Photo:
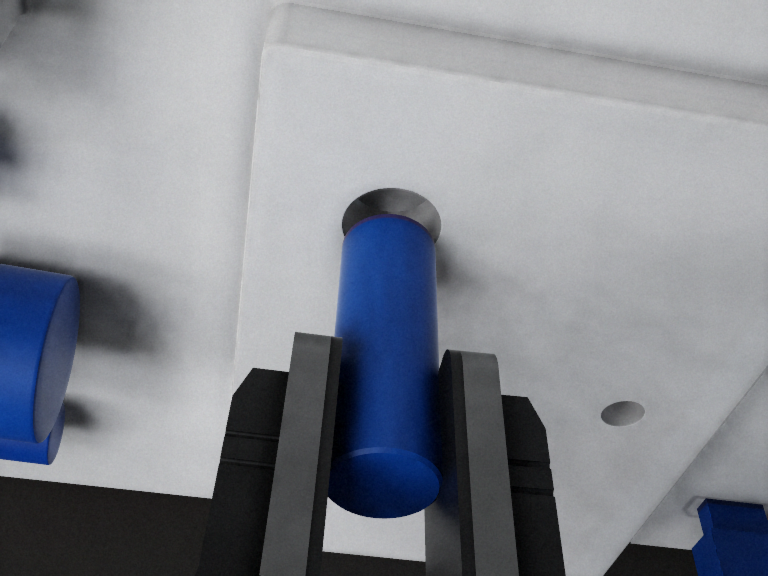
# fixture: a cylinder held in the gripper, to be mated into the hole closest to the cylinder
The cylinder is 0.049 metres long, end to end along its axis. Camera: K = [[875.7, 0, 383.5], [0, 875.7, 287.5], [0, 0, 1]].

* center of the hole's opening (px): [391, 226]
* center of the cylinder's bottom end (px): [388, 248]
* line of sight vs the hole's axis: 42°
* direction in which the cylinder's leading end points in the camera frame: [0.02, -0.68, 0.73]
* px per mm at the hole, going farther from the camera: 4.3
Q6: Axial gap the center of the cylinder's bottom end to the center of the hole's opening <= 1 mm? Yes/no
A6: yes
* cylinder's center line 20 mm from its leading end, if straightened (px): [386, 335]
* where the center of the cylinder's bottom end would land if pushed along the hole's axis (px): [388, 245]
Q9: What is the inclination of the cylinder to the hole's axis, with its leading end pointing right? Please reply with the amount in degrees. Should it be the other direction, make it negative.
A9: 0
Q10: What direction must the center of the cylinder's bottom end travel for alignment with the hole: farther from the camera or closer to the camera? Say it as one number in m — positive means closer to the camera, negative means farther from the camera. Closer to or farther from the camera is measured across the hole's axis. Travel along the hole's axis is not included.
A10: 0.0044
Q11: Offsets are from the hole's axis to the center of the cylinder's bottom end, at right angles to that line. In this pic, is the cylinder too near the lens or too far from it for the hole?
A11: Too far
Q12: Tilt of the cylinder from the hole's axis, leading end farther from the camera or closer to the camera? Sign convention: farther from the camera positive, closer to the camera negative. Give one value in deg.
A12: 3
